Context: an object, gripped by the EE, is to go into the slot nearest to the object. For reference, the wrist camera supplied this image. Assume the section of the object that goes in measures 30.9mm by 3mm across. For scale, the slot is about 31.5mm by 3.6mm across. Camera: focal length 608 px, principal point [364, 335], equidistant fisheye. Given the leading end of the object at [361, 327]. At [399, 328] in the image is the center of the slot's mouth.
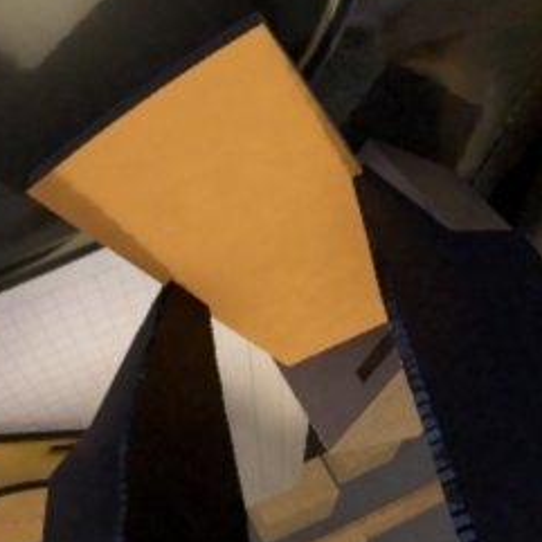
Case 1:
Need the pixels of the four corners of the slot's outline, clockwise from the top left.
[439, 267], [450, 279], [363, 384], [354, 372]

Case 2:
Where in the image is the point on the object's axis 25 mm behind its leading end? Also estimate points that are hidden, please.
[295, 261]

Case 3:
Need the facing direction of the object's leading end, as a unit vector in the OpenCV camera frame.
[0.38, 0.37, 0.85]

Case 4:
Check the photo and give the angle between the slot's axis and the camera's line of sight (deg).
38

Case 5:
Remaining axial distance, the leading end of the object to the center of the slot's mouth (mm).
18.5 mm

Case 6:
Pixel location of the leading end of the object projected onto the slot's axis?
[338, 327]

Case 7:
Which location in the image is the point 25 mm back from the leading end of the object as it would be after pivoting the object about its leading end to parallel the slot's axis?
[251, 325]

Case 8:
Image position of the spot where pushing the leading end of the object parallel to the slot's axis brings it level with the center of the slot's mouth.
[422, 328]

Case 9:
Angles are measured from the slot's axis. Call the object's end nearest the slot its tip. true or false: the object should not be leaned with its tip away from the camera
true

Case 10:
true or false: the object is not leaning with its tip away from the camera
false

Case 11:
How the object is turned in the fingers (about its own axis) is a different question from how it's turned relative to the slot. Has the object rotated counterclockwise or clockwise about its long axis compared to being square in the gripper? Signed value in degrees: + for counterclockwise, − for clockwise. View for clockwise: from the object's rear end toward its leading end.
-1

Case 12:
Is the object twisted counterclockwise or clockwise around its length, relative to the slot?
Clockwise

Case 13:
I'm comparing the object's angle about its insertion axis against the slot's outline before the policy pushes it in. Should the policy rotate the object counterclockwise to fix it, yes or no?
Yes.

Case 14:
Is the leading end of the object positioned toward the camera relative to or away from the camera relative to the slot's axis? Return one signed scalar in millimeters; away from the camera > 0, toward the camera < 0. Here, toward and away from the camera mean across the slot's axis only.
-5.9
